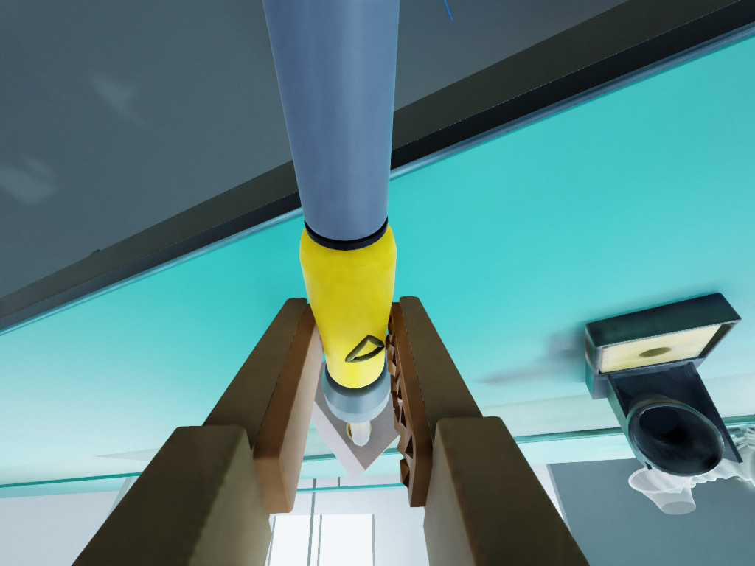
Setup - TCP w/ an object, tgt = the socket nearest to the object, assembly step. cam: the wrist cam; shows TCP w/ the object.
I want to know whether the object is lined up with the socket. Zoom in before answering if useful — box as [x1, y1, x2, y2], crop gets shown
[300, 370, 410, 480]
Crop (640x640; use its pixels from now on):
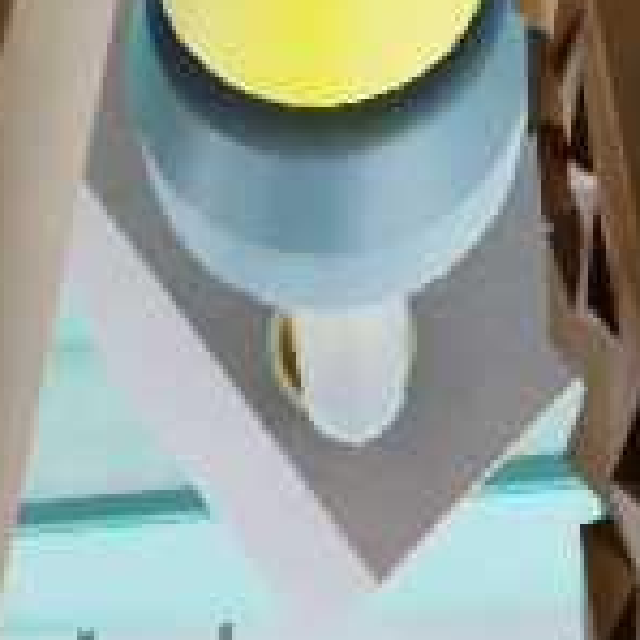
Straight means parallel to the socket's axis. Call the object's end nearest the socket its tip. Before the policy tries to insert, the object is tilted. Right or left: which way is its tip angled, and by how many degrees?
Right, 10 degrees
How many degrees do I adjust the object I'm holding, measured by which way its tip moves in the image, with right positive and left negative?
-10°
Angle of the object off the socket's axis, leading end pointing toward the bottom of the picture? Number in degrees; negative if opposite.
4
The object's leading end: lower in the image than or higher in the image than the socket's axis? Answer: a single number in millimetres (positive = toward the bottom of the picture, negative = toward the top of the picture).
7.4
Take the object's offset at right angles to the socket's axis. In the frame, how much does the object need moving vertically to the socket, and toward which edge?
7.4 mm, toward the top edge
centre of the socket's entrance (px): (342, 339)
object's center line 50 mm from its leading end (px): (344, 241)
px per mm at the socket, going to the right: 11.5
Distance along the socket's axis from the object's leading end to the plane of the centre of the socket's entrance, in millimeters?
Can't tell exactly from nearly end-on: roughly 0 to 4 mm. A side view would settle it.
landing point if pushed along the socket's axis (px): (355, 437)
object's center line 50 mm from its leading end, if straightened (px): (485, 312)
